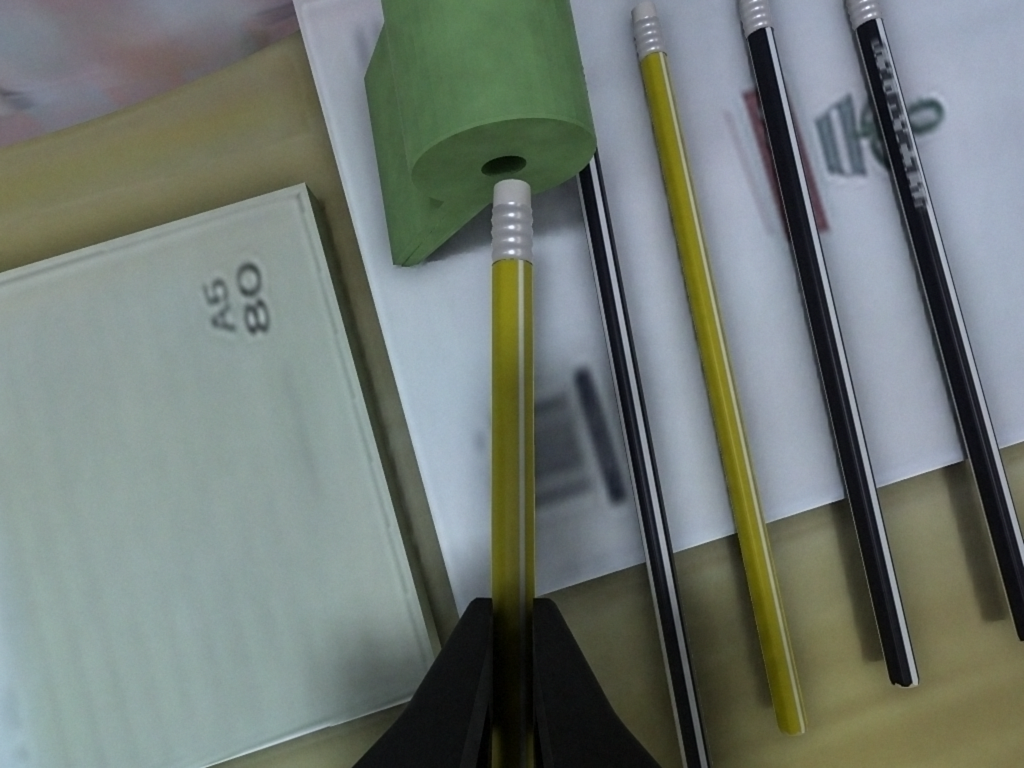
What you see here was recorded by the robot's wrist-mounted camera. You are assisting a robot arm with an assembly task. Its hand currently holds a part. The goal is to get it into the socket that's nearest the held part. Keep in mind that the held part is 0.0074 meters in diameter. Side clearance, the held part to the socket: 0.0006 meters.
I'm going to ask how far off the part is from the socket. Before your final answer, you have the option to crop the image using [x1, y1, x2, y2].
[330, 90, 620, 380]
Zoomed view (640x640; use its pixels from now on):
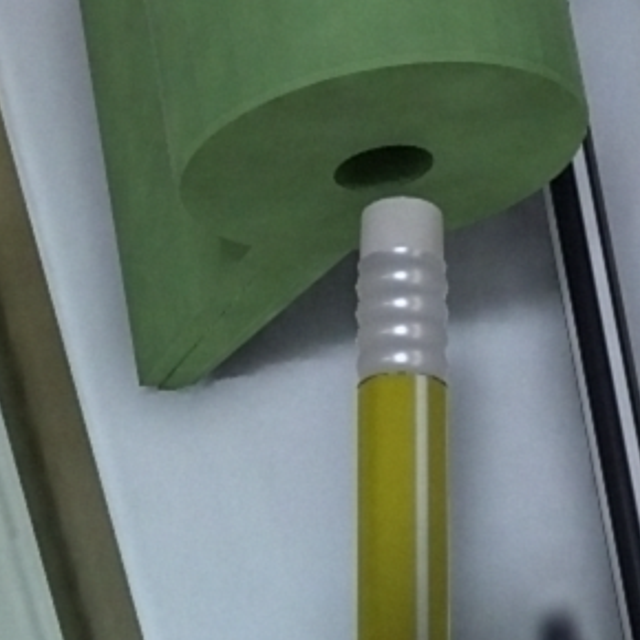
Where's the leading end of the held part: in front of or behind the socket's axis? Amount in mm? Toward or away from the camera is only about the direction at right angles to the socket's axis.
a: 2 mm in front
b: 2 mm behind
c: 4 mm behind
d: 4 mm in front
d
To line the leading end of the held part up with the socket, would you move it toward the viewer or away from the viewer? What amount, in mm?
4 mm away
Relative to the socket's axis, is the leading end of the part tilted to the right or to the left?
Right
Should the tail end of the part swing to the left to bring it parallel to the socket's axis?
No
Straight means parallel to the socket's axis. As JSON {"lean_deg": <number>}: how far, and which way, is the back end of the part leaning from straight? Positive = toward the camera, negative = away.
{"lean_deg": 4.1}
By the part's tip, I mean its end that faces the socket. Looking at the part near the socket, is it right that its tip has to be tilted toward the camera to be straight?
Yes
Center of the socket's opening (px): [383, 168]
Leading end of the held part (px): [401, 209]
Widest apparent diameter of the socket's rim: 101 px
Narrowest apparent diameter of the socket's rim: 43 px
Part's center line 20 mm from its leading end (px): [402, 445]
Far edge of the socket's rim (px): [387, 189]
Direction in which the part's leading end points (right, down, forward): [0.00, -0.99, 0.17]
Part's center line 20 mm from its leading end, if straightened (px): [444, 446]
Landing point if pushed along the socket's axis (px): [390, 145]
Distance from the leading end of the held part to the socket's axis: 4 mm
